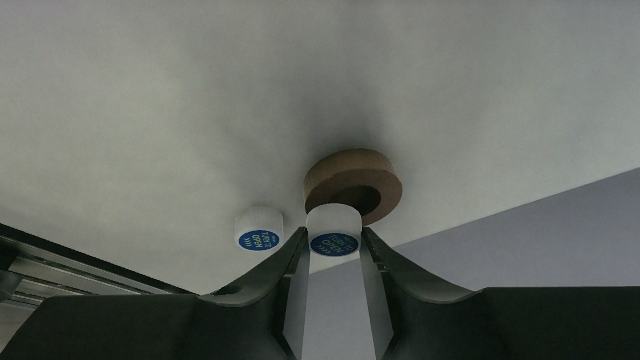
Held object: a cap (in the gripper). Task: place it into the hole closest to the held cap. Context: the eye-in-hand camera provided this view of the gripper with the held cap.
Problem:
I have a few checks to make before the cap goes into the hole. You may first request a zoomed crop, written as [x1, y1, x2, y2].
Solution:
[250, 120, 420, 290]
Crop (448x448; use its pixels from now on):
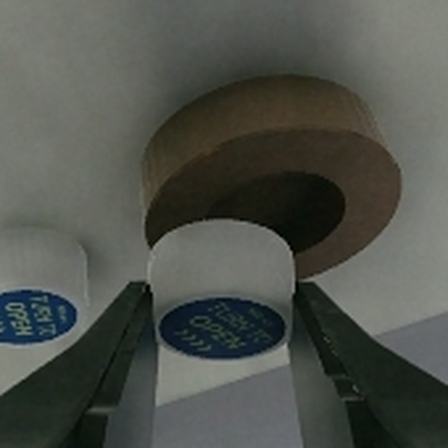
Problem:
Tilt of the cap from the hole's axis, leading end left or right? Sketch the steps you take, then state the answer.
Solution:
Leading end at [220, 262]
10 mm back along its center line: [221, 303]
If it were straight, that would be at [229, 303]
The difference has a component of 7.3 px left
At about 4.96 px/mm, that's 7.3 / 4.96 = 1.5 mm
Its rear end leans asin(1.5 / 10) = 9° that way, so its leading end points right
Answer: Right
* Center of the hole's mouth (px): [274, 220]
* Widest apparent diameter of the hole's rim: 145 px
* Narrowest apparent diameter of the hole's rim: 84 px
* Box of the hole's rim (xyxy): [203, 172, 345, 261]
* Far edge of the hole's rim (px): [281, 258]
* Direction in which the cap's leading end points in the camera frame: [0.02, -0.74, 0.67]
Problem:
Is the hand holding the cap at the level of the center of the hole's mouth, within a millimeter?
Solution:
No
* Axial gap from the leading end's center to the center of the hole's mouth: 6.7 mm
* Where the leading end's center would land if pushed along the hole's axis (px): [215, 236]
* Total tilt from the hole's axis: 9 deg
